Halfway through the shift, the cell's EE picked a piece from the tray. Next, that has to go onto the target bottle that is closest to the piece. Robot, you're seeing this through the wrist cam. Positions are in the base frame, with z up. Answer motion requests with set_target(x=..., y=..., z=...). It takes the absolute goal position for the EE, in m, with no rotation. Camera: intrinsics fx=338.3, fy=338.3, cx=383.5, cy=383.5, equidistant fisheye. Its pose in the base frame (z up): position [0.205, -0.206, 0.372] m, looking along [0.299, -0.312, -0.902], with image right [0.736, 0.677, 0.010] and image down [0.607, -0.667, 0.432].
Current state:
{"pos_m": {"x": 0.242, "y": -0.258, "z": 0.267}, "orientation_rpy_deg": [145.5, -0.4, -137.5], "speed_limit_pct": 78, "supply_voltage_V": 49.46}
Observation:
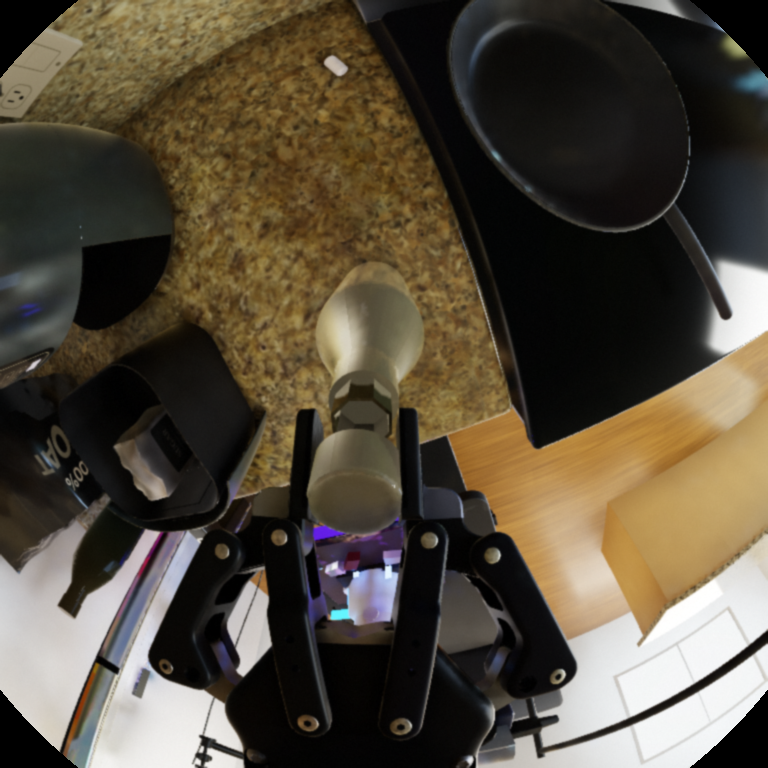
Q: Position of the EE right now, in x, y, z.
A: {"x": 0.242, "y": -0.258, "z": 0.267}
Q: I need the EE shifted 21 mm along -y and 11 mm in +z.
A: set_target(x=0.242, y=-0.279, z=0.278)
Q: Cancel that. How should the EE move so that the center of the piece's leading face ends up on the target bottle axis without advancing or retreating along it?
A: set_target(x=0.239, y=-0.254, z=0.267)
